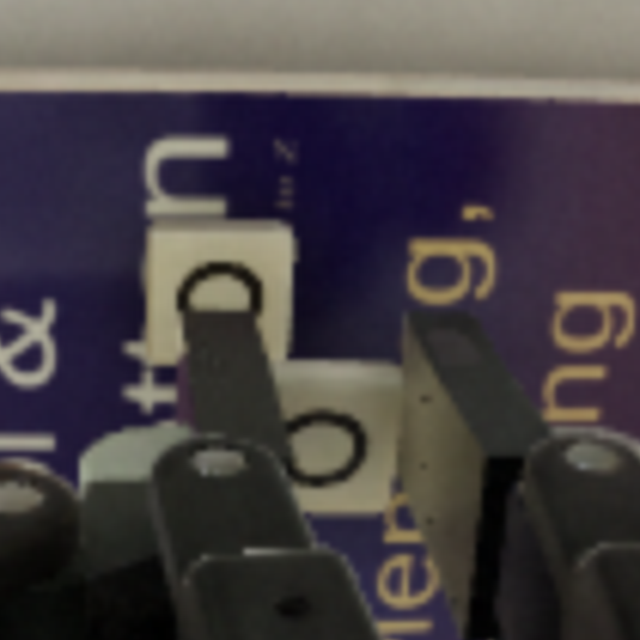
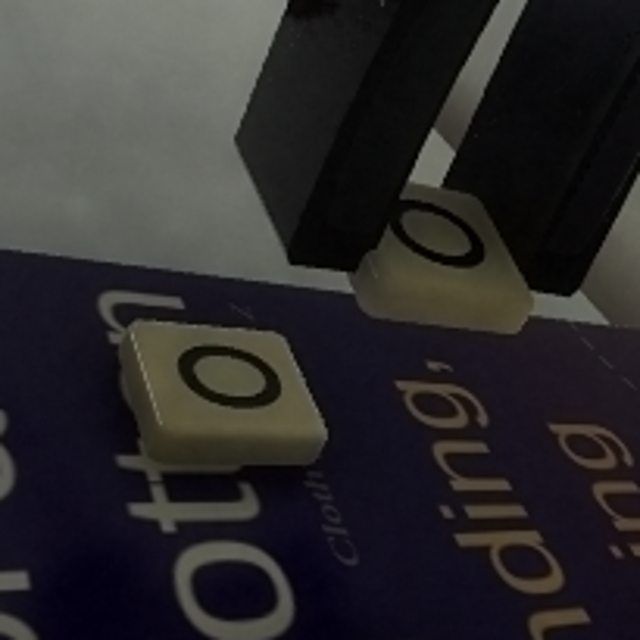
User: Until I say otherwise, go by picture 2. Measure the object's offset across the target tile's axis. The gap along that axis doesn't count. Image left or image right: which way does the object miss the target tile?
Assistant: Image right
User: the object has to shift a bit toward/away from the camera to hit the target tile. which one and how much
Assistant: away, 1.9 mm
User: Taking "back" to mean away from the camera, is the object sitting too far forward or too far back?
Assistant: too far forward
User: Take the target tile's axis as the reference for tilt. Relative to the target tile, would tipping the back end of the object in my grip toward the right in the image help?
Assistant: No
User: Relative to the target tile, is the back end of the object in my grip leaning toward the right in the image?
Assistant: Yes
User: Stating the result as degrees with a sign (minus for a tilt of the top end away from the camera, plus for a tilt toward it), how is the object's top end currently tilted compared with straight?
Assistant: +6°
